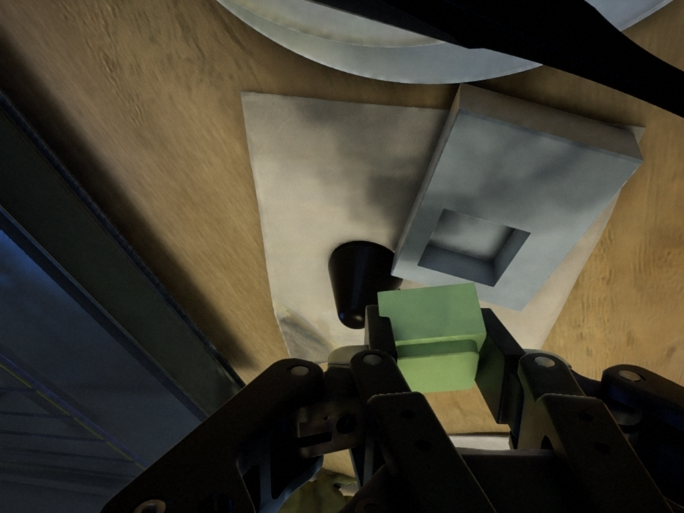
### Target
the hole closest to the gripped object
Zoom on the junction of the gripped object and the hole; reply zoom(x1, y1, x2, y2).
zoom(280, 150, 610, 480)
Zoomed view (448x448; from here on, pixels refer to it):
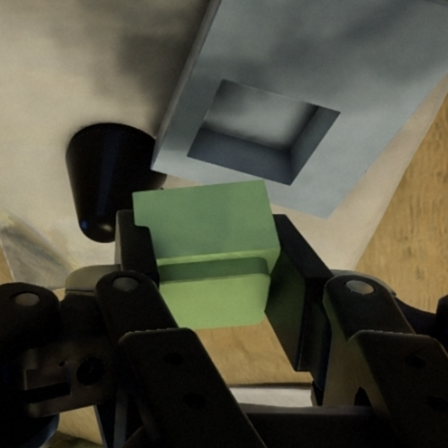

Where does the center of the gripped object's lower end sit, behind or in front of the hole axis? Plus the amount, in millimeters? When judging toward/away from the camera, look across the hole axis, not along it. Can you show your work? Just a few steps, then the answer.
Leading end at (198, 221), hole at (258, 135)
Gap along the axis ≈ 32.2 mm
Pushed straight in, it lands at (208, 134)
Its miss has a component of 2.3 px away from the viewer
Scale that way ≈ 2.43 px/mm
Offset = 2.3 / 2.43 = 0.9 mm
Final answer: Behind, 0.9 mm

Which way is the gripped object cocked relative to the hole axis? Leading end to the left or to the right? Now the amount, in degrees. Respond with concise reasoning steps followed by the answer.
Leading end at (198, 221)
20 mm back along its center line: (209, 290)
If it were straight, that would be at (190, 286)
The difference has a component of 18.3 px to the right
At about 4.22 px/mm, that's 18.3 / 4.22 = 4.3 mm
Its back end leans asin(4.3 / 20) = 12° that way, so its leading end points to the left
Final answer: Left, 12°

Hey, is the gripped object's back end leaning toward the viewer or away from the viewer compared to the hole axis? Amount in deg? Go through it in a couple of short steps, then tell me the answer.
If it were straight, the gripped object would be seen about 53° from end-on
It's seen about 58° from end-on
Its back end leans 58 - 53 = 5° away from the viewer, so its leading end points toward the viewer
Final answer: Away, 5°

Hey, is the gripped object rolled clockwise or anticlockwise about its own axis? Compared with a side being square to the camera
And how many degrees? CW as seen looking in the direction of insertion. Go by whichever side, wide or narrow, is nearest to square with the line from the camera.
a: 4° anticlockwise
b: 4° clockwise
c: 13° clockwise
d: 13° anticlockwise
b

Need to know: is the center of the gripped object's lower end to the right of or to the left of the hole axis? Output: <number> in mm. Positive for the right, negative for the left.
-14.4

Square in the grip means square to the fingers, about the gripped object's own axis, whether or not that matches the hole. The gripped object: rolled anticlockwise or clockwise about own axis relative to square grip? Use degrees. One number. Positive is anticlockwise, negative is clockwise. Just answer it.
9

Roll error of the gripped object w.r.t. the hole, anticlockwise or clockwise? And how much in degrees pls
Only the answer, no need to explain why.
Anticlockwise, 18°

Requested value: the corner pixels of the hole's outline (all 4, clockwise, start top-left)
(222, 78), (341, 112), (290, 186), (186, 156)

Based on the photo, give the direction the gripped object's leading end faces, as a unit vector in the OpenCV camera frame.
[-0.02, -0.77, 0.64]

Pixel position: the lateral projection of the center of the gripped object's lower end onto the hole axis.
(255, 224)
